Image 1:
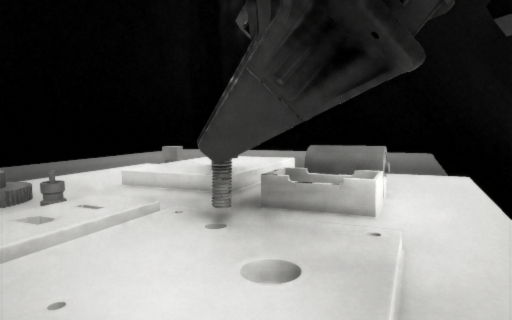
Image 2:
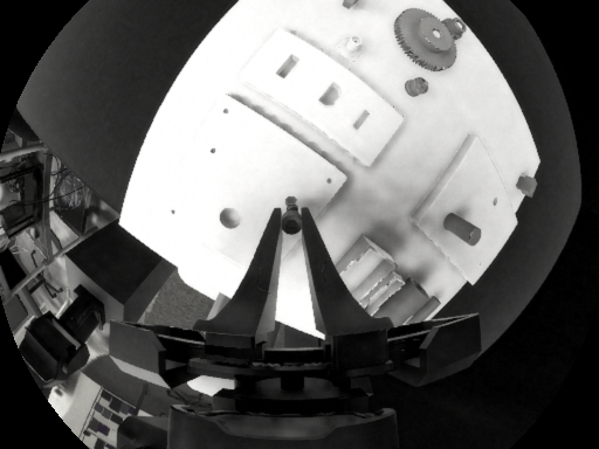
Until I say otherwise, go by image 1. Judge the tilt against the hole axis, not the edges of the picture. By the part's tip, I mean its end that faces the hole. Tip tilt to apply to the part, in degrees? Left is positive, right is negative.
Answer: -2°
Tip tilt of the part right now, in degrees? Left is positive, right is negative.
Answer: +2°
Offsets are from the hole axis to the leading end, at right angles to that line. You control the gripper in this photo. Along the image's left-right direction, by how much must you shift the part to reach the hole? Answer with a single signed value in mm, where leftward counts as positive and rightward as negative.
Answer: +2.6 mm
